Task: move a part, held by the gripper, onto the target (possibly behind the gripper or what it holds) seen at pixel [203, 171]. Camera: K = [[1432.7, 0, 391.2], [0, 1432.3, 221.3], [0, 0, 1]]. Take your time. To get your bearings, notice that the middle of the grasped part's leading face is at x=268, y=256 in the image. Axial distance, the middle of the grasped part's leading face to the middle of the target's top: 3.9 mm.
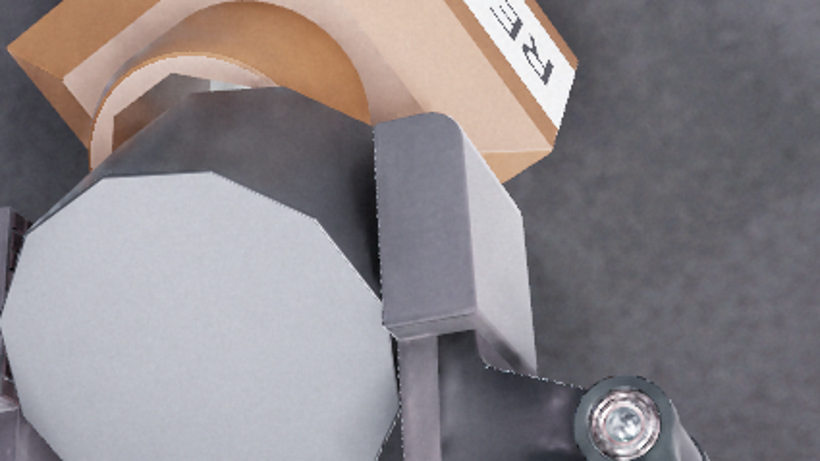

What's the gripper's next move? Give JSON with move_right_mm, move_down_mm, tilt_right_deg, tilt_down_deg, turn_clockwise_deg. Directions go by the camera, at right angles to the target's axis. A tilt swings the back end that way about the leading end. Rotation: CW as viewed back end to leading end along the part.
{"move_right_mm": -7.5, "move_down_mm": -6.8, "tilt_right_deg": 0, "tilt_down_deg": -1, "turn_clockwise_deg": 0}
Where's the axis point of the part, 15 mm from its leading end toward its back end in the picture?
x=220, y=326
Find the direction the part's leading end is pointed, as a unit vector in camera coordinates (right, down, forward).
[0.20, -0.39, 0.90]
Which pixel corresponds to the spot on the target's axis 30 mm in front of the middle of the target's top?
x=83, y=298
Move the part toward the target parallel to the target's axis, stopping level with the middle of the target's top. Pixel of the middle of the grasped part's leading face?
x=279, y=240
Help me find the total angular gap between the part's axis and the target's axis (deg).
1
